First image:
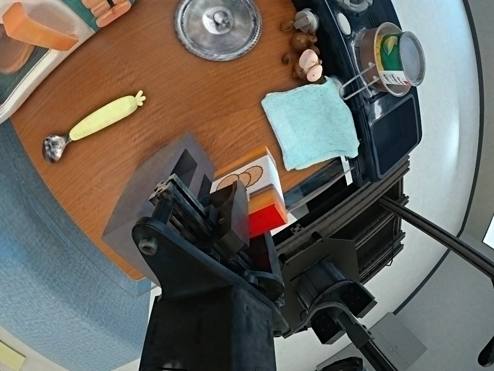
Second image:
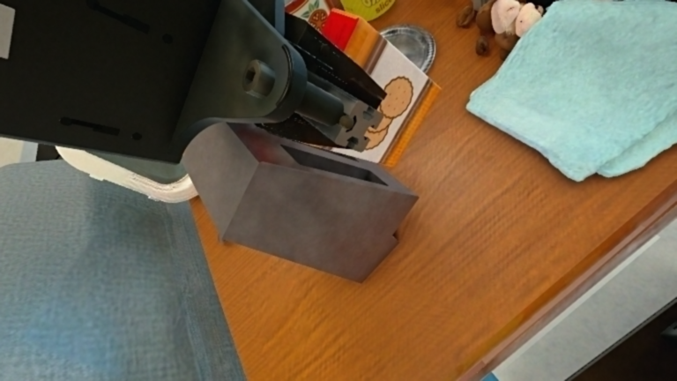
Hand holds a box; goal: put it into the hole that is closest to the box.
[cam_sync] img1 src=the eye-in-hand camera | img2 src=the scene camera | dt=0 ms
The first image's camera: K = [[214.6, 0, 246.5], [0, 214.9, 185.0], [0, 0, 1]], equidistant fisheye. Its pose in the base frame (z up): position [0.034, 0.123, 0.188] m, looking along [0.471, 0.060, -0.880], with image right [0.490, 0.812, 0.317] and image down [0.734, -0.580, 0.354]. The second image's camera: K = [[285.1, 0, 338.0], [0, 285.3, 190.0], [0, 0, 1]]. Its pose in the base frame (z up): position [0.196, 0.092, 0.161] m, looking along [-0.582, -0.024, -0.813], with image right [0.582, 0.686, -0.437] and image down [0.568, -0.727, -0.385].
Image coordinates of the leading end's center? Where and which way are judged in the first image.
(214, 205)
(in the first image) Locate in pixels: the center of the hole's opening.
(204, 205)
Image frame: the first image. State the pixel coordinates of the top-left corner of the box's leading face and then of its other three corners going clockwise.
(214, 171), (225, 186), (216, 252), (198, 235)
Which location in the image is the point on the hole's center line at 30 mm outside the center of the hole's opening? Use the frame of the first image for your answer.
(238, 189)
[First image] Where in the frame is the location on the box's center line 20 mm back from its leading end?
(238, 194)
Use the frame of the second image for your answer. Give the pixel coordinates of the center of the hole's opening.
(342, 168)
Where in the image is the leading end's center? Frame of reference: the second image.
(345, 149)
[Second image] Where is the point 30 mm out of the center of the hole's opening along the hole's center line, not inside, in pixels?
(373, 117)
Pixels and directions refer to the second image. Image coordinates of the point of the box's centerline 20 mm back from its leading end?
(365, 112)
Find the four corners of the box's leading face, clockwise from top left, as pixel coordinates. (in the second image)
(278, 124), (374, 153), (394, 168), (299, 143)
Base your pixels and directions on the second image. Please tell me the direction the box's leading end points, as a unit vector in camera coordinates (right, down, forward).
[-0.46, 0.83, 0.32]
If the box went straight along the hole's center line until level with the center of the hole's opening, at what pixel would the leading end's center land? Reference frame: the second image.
(335, 166)
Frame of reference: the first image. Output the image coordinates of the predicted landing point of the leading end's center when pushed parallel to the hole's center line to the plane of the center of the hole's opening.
(203, 211)
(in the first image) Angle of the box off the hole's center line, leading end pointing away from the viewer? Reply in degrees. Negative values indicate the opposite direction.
+2.3
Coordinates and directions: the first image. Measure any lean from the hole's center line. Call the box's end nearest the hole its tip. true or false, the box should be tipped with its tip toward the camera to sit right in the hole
true
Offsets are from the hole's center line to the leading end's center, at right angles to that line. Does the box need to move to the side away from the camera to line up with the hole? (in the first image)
Yes
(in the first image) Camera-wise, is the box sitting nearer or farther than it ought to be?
nearer
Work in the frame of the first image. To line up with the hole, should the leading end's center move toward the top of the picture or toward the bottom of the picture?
Up
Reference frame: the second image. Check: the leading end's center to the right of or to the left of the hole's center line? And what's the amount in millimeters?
3.4 mm left
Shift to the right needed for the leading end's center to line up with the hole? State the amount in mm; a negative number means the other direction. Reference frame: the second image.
+3.4
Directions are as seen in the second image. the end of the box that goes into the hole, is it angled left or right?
right
